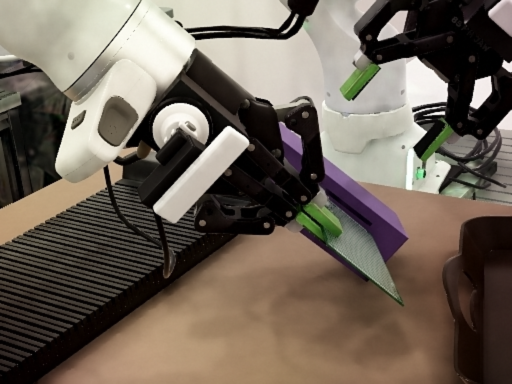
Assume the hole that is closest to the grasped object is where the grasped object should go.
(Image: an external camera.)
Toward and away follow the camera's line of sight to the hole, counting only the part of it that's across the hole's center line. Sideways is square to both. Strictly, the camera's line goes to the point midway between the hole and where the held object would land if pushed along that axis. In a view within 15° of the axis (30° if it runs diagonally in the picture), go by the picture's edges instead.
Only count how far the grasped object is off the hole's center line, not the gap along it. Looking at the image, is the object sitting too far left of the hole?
Yes

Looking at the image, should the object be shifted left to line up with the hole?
No

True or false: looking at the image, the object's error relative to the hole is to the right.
False

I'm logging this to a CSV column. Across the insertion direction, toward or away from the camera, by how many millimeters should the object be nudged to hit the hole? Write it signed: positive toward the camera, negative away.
-3

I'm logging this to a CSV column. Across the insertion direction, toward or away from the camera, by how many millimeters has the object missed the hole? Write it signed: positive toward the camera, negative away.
3

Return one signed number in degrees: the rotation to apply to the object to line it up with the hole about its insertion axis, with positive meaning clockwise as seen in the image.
-2

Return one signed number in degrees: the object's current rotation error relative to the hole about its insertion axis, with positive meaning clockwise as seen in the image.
2

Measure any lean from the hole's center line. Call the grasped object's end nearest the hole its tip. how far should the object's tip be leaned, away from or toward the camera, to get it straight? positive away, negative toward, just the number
+2°

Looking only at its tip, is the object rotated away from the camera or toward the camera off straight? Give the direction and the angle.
Toward the camera, 2°
